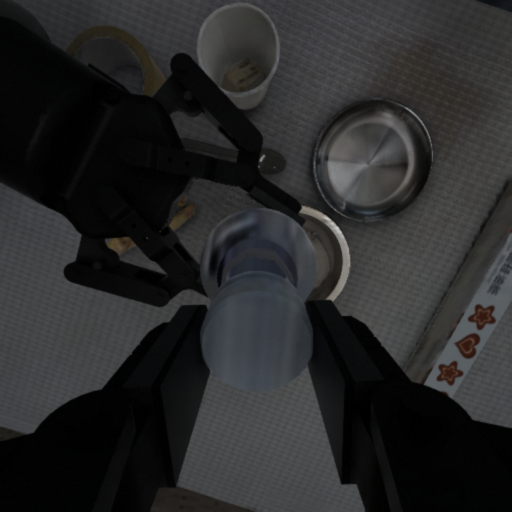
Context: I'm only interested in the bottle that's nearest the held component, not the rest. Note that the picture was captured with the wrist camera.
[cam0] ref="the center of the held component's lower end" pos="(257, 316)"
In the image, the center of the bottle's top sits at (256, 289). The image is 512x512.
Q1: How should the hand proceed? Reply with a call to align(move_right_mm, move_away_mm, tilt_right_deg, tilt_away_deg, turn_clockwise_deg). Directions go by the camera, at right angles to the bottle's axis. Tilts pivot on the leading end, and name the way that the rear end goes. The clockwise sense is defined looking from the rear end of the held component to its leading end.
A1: align(-1.0, -7.7, -2, -7, 0)

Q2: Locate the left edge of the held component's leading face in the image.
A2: (209, 312)

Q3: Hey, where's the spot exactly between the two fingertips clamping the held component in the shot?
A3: (257, 342)

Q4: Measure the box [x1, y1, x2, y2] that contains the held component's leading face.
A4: [209, 271, 305, 356]

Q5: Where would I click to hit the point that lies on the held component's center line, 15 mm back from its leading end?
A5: (256, 343)

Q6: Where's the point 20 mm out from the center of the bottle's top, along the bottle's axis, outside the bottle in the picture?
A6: (254, 310)

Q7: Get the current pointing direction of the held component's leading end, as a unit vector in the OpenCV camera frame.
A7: [0.01, -0.29, 0.96]

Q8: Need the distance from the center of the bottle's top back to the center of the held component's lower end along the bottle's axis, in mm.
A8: 4.8 mm

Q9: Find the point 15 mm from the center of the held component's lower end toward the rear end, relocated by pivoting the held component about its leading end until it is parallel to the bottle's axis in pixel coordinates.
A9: (255, 337)

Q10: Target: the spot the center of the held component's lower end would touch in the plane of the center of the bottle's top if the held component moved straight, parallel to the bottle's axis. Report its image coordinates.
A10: (257, 310)
